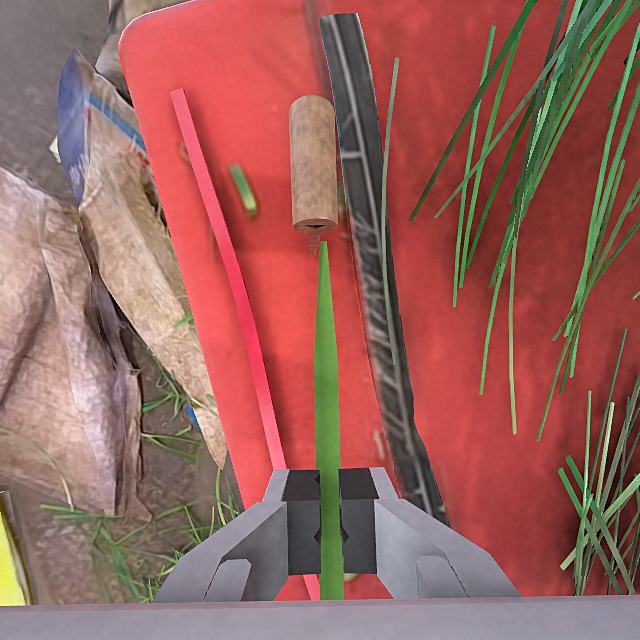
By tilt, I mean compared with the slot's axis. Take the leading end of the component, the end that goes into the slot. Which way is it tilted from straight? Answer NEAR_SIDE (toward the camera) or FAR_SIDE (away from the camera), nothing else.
FAR_SIDE
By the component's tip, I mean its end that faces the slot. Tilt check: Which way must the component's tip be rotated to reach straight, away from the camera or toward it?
The tip must be rotated 4.4° toward the camera.
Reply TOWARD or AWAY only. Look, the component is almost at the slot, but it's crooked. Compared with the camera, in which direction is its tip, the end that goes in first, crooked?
AWAY
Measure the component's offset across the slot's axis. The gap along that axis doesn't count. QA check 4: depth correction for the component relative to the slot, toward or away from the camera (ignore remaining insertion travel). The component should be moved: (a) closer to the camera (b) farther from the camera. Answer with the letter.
b
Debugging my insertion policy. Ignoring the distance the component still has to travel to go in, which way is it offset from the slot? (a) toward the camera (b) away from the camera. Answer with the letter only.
a
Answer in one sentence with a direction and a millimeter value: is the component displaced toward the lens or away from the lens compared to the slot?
It is displaced 4.0 mm toward the lens.
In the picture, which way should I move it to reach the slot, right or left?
left
